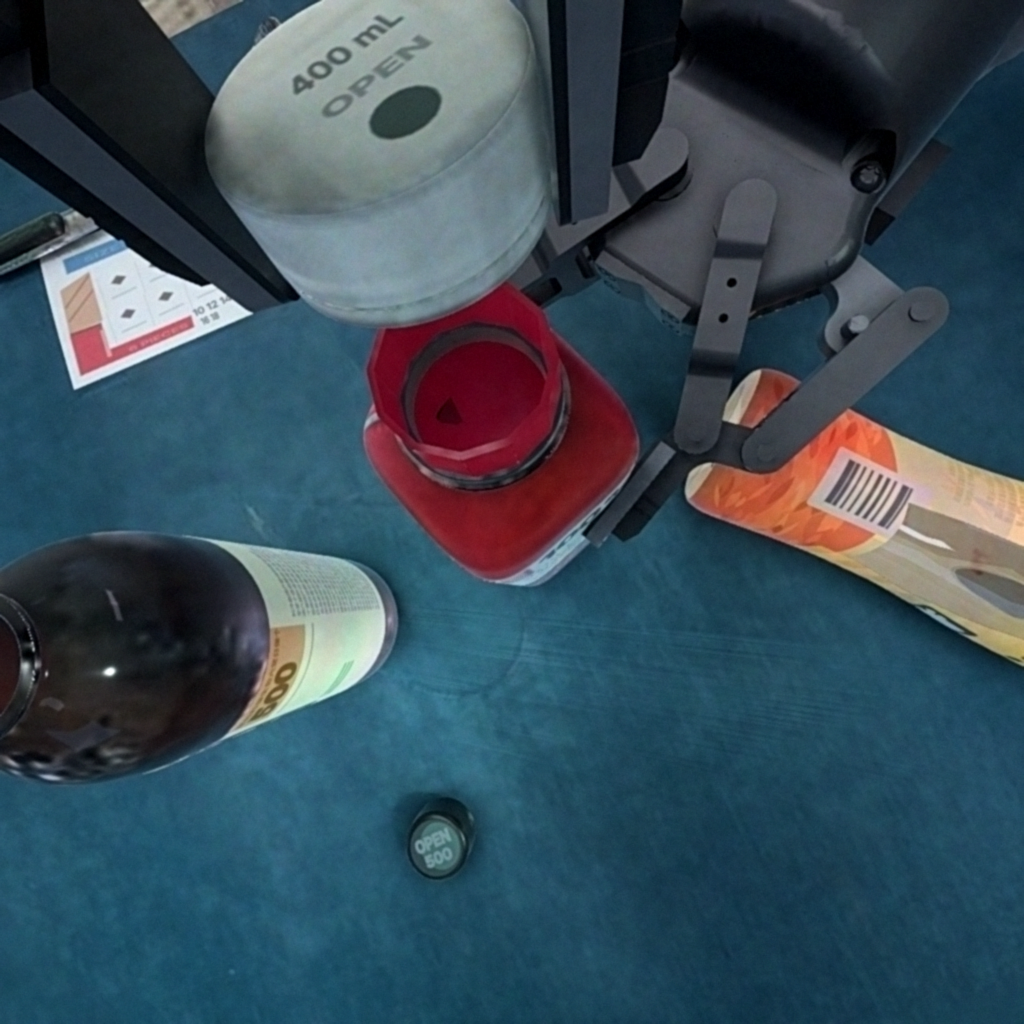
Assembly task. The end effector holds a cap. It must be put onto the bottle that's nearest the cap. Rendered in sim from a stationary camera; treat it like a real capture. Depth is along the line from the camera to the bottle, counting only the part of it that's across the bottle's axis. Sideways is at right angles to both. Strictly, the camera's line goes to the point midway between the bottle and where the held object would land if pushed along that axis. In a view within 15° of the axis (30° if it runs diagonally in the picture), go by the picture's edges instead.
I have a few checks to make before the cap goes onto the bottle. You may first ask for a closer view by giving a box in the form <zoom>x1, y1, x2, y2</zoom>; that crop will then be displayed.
<zoom>140, 0, 740, 600</zoom>
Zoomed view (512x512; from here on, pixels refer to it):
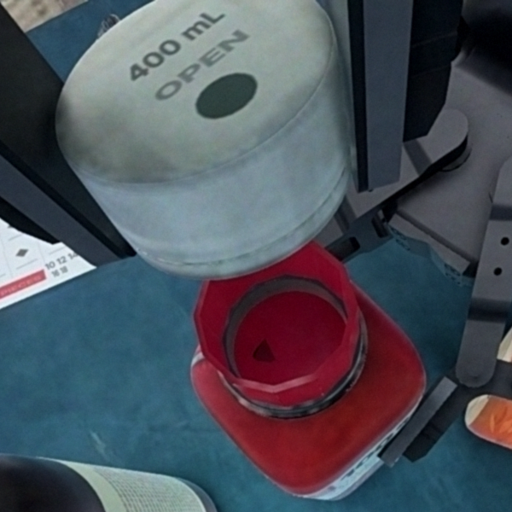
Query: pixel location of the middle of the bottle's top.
(273, 311)
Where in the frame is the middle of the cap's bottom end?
(233, 182)
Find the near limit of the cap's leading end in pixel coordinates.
(273, 265)
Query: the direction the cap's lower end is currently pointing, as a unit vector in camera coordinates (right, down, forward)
[0.18, 0.33, 0.92]
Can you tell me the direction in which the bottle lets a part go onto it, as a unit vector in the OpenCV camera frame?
[0.12, 0.14, 0.98]
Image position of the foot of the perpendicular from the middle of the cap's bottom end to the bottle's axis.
(247, 260)
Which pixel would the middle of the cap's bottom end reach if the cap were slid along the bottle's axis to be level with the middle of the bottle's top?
(261, 248)
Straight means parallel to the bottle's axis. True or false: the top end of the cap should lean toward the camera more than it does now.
True
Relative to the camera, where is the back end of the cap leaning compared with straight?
Away from the camera
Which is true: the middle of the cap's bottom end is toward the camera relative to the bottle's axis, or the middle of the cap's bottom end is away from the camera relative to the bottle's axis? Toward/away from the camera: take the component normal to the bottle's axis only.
away
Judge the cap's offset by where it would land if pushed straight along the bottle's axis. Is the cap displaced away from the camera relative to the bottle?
Yes
